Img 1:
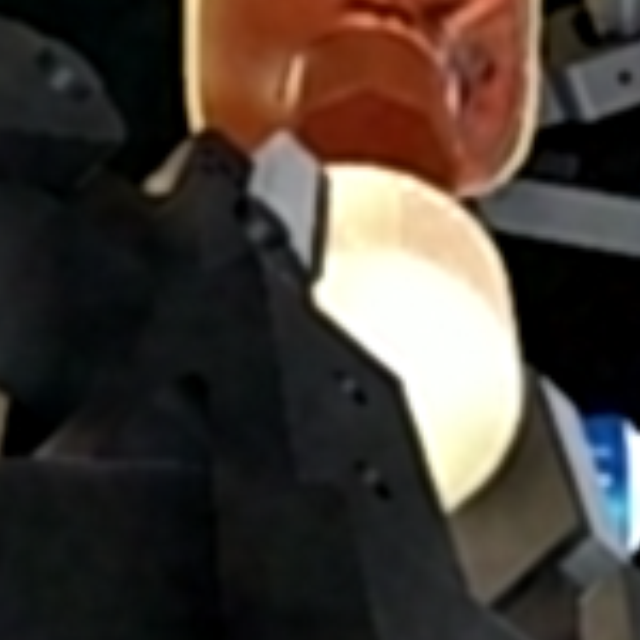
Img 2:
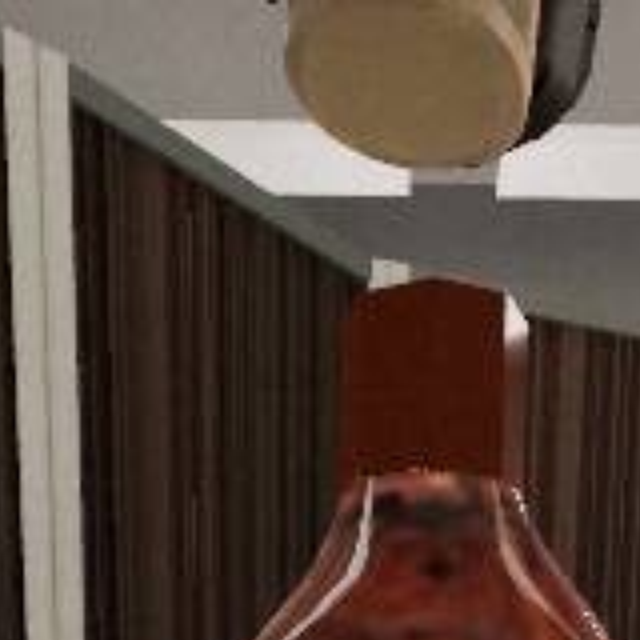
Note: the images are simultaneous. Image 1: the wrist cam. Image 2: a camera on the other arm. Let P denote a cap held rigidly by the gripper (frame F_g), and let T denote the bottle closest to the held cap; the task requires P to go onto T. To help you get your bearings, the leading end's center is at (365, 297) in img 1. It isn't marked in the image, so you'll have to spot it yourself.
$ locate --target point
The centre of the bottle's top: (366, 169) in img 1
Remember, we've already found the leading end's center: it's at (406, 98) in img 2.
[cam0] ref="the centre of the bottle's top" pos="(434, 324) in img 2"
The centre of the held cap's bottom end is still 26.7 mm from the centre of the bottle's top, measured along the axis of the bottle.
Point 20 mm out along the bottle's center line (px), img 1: (368, 237)
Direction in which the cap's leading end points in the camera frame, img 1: [0.02, -0.21, 0.98]
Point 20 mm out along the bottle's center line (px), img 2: (437, 155)
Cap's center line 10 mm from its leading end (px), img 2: (417, 12)
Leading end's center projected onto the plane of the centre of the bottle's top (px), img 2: (403, 325)
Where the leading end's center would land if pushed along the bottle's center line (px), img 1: (363, 198)

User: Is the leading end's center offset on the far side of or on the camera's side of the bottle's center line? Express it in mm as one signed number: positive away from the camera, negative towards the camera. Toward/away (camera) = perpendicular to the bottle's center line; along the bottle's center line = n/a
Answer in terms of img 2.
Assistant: +0.5

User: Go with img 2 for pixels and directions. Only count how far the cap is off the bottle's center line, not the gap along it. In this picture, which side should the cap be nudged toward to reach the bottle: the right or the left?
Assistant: It should be nudged toward the right.

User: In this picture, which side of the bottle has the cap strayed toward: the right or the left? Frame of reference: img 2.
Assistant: It has strayed toward the left.

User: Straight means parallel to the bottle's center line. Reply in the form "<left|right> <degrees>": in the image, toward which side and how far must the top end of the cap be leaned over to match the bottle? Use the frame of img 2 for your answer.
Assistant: left 7

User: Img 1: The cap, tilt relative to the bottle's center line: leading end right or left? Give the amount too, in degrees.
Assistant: Right, 1°

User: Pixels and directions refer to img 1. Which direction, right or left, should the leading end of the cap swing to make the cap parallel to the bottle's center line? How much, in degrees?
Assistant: Left, 1°
